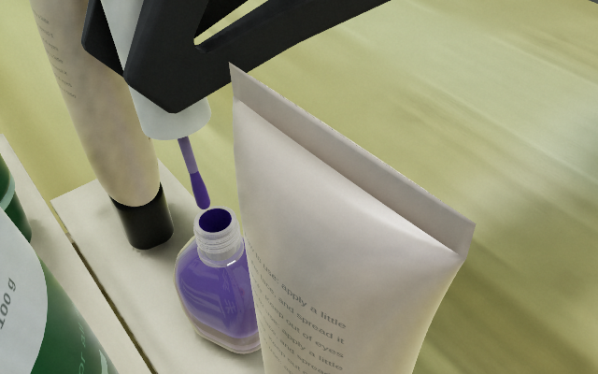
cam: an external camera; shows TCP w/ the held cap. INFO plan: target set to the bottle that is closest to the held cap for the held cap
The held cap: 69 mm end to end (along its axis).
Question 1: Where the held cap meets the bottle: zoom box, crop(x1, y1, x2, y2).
crop(110, 110, 280, 280)
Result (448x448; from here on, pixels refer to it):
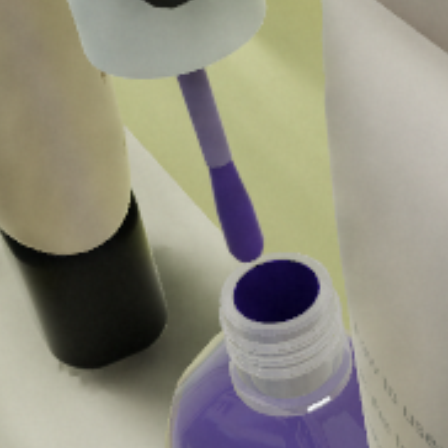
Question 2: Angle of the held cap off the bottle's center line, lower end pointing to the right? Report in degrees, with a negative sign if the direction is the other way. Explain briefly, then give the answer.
Lower end at (249, 254)
20 mm back along its center line: (198, 96)
If it were straight, that would be at (217, 109)
The difference has a component of 15.9 px to the left
At about 10.54 px/mm, that's 15.9 / 10.54 = 1.5 mm
Its back end leans asin(1.5 / 20) = 4° that way, so its lower end points to the right
=> 4
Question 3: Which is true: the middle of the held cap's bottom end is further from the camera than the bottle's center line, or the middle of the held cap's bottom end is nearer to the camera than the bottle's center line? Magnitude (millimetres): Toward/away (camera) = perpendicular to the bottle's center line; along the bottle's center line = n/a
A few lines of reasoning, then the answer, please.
Lower end at (249, 254), bottle at (276, 290)
Gap along the axis ≈ 4.0 mm
Pushed straight in, it lands at (255, 280)
Its miss has a component of 14.1 px further from the camera
Scale that way ≈ 6.79 px/mm
Offset = 14.1 / 6.79 = 2.1 mm
=> 2.1 mm further
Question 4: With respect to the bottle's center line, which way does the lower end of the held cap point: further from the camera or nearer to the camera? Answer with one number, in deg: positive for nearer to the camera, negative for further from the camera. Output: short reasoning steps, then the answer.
If it were straight, the held cap would be seen about 45° from end-on
It's seen about 53° from end-on
Its back end leans 53 - 45 = 8° further from the camera, so its lower end points nearer to the camera
=> 8
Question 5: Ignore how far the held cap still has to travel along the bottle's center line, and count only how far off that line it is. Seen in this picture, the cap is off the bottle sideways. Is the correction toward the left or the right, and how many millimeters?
Toward the right, 1.9 mm
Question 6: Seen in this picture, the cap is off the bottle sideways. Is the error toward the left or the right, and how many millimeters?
Toward the left, 1.9 mm
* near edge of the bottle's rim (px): (282, 321)
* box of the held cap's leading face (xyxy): [231, 241, 267, 266]
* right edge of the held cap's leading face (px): (267, 249)
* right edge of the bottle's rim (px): (317, 281)
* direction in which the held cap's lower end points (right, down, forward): [0.14, 0.78, 0.61]
